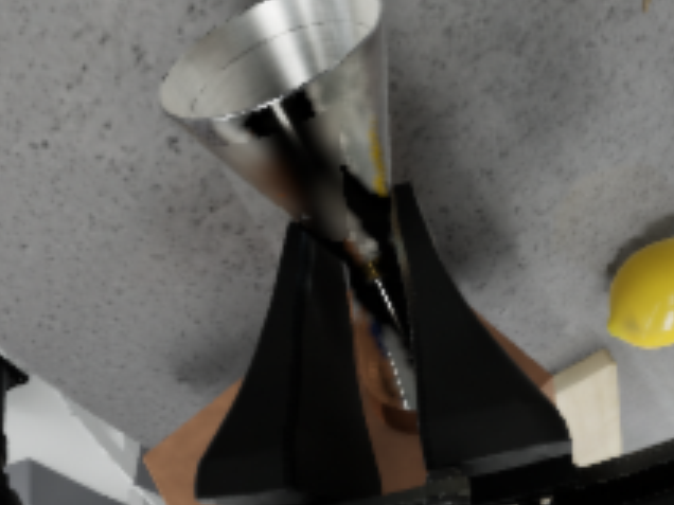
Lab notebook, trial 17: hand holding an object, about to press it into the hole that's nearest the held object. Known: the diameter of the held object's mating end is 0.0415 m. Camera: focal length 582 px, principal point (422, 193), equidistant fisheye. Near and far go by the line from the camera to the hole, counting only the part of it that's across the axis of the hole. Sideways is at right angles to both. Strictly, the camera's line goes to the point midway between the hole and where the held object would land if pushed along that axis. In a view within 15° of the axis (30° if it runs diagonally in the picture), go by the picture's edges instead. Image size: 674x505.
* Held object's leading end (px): (421, 351)
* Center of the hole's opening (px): (422, 380)
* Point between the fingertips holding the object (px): (363, 219)
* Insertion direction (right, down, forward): [0.22, 0.65, 0.73]
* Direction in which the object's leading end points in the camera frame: [0.26, 0.70, 0.67]
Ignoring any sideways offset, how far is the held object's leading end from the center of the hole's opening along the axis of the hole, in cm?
Can't tell exactly from this far: about 2.2 to 4.5 cm. A closer look would help.
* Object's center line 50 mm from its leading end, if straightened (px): (376, 265)
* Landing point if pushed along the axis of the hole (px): (442, 389)
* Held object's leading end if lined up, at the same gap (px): (399, 341)
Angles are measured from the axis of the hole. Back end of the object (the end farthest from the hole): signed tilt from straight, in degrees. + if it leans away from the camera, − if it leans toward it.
5°
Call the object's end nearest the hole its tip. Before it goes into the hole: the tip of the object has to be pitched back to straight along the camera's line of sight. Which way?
Away from the lens
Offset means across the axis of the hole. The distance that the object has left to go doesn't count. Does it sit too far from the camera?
No.
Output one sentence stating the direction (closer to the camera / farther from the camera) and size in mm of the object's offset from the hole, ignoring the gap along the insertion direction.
The object is 7 mm closer to the camera.
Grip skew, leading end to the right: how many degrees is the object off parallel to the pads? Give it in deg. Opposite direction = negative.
-1
